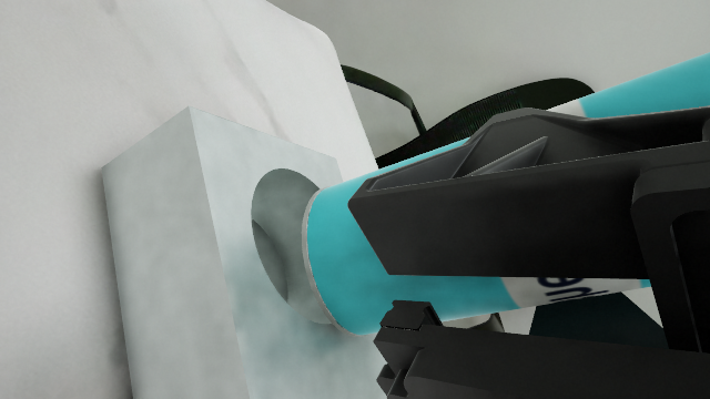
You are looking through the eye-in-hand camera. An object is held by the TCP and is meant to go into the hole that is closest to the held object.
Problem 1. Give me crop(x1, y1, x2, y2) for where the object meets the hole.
crop(180, 99, 480, 399)
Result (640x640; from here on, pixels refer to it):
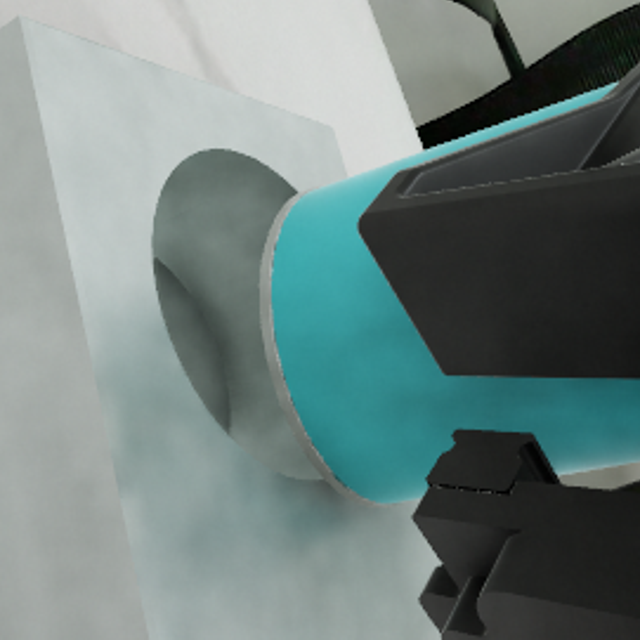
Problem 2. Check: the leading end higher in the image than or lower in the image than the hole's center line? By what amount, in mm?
Lower, 12.0 mm
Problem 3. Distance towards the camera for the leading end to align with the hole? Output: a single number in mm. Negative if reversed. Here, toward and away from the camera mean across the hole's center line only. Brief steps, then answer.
Leading end at (357, 342), hole at (278, 306)
Gap along the axis ≈ 3.8 mm
Pushed straight in, it lands at (341, 348)
Its miss has a component of 43.2 px further from the camera
Scale that way ≈ 2.72 px/mm
Offset = 43.2 / 2.72 = 15.9 mm
=> 15.9
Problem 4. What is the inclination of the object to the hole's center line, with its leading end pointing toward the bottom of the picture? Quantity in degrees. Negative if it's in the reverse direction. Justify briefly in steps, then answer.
Leading end at (357, 342)
10 mm back along its center line: (401, 330)
If it were straight, that would be at (399, 325)
The difference has a component of 5.6 px toward the bottom of the picture
At about 5.23 px/mm, that's 5.6 / 5.23 = 1.1 mm
Its rear end leans asin(1.1 / 10) = 6° that way, so its leading end points toward the top of the picture
=> -6
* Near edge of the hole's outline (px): (171, 343)
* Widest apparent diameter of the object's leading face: 326 px
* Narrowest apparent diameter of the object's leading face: 161 px
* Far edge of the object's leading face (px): (420, 311)
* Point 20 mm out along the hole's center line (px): (366, 267)
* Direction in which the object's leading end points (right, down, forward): [-0.85, 0.28, 0.45]
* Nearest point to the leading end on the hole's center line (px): (294, 299)
